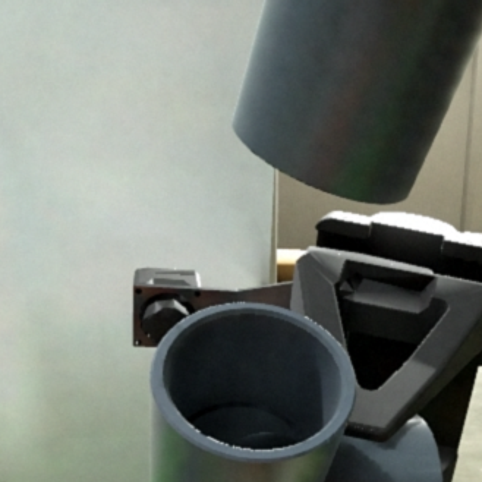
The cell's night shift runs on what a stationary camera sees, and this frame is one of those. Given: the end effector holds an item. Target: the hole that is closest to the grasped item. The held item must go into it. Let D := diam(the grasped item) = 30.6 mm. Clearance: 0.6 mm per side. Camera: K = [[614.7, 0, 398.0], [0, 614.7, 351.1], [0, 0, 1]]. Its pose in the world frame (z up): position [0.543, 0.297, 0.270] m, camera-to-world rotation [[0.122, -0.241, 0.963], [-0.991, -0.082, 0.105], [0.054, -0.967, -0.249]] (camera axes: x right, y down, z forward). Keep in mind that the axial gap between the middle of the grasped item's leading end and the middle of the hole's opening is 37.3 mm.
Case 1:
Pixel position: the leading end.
(324, 156)
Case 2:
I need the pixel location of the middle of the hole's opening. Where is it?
(258, 373)
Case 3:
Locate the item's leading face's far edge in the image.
(327, 128)
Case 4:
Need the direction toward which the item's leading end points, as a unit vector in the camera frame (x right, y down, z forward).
[-0.40, 0.76, 0.52]
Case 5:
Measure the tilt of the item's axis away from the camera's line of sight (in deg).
72°
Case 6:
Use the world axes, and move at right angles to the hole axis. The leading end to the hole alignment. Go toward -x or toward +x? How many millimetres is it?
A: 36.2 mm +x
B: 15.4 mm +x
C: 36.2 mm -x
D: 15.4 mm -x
D
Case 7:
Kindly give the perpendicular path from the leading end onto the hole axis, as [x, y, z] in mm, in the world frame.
[-15.4, 0.9, -8.9]
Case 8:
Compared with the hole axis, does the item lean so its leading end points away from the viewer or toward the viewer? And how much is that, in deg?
Toward, 12°
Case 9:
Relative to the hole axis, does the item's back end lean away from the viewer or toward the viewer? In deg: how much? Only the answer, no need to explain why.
Away, 12°
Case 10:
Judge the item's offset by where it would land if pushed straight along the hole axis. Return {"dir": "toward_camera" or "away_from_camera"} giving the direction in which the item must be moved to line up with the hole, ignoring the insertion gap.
{"dir": "toward_camera"}
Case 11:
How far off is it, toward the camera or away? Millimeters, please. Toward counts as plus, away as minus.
-17.5 mm
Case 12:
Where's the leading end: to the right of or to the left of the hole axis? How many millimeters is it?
Right, 2.9 mm
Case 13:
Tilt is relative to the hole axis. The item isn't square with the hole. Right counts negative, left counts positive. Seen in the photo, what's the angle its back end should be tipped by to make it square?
7°
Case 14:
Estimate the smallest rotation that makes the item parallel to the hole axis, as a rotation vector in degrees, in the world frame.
[-3, -12, -6]
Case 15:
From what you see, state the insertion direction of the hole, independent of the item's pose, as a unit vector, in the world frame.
[0.49, 0.31, -0.82]
